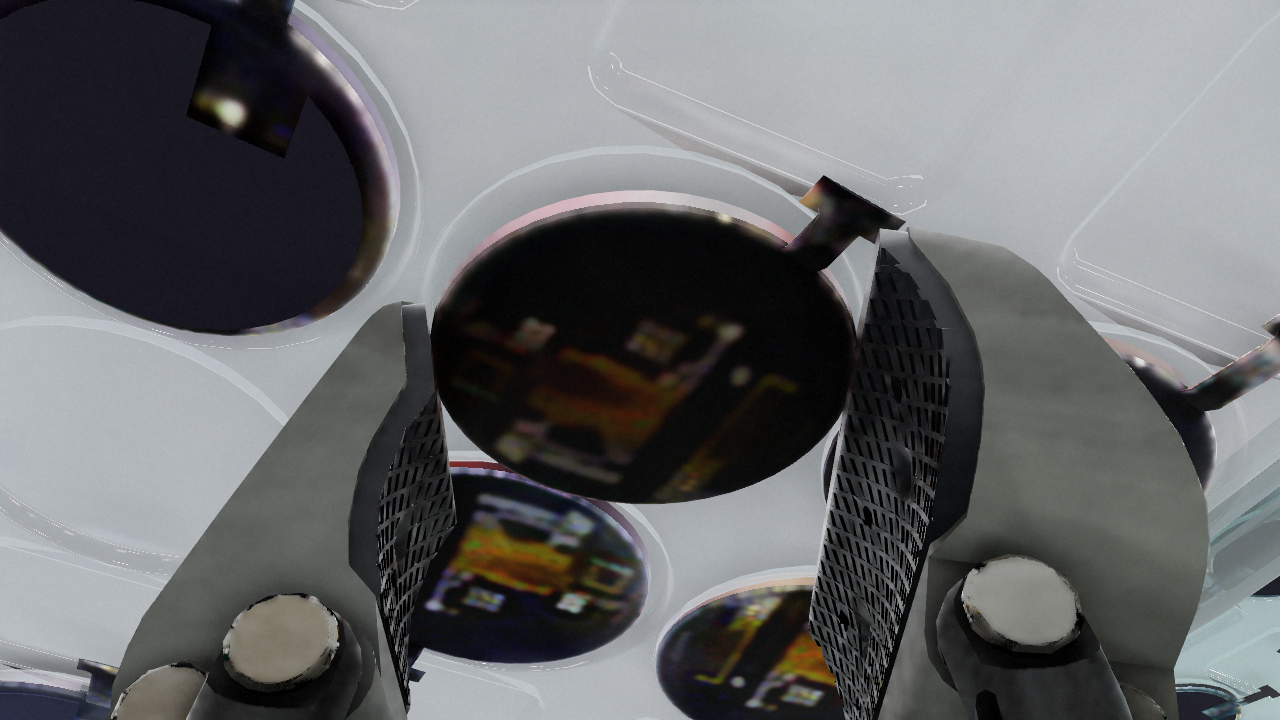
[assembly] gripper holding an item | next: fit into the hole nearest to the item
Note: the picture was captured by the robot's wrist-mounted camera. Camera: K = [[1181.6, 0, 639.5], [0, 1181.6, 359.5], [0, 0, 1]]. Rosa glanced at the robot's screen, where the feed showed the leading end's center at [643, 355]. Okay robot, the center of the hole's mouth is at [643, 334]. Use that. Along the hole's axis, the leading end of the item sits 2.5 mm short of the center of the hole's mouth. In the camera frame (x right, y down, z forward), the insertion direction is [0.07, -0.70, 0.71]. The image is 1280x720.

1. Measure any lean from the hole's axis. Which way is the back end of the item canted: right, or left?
It's canted right.
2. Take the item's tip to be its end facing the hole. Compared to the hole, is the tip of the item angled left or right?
Left.
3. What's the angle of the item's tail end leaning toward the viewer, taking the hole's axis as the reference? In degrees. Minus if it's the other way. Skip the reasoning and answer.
-1
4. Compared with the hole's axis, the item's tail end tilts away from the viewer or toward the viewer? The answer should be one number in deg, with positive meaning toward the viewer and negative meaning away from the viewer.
-1
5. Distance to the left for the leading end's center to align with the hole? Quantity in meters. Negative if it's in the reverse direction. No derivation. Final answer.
0.0003
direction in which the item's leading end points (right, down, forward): [0.02, -0.72, 0.70]
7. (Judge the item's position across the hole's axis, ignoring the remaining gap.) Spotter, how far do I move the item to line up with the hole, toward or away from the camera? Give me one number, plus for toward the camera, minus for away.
+0.7 mm
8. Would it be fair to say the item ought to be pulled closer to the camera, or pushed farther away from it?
pulled
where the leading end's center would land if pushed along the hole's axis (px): [644, 339]
